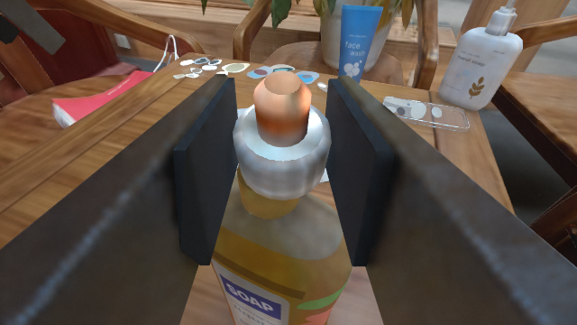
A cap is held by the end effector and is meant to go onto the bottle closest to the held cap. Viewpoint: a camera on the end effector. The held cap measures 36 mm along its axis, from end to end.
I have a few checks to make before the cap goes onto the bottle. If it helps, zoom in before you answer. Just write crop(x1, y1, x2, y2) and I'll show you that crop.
crop(190, 30, 430, 270)
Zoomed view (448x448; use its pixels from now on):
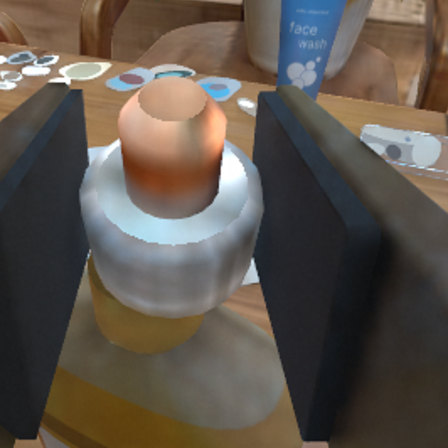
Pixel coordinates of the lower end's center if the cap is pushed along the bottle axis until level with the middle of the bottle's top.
[172, 267]
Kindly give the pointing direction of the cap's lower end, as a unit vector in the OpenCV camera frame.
[-0.02, 0.56, 0.83]
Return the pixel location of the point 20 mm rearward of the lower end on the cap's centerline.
[172, 178]
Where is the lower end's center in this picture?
[172, 246]
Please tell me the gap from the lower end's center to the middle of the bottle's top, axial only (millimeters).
5.9
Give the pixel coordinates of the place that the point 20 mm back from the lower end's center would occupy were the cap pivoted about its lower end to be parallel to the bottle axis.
[172, 160]
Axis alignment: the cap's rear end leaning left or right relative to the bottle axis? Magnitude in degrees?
0 degrees
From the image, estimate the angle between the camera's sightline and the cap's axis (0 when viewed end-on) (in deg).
34
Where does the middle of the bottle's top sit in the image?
[147, 260]
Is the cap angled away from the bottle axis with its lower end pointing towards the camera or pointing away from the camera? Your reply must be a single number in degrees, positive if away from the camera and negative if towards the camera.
+13
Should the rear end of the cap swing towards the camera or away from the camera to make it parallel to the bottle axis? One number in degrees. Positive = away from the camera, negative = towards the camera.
+13
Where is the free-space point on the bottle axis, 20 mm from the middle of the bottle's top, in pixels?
[143, 181]
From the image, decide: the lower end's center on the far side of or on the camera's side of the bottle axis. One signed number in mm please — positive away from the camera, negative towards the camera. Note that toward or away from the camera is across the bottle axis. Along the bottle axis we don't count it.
-2.3
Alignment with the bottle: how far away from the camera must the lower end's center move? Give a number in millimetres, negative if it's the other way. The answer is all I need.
+2.3
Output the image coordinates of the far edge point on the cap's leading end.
[169, 186]
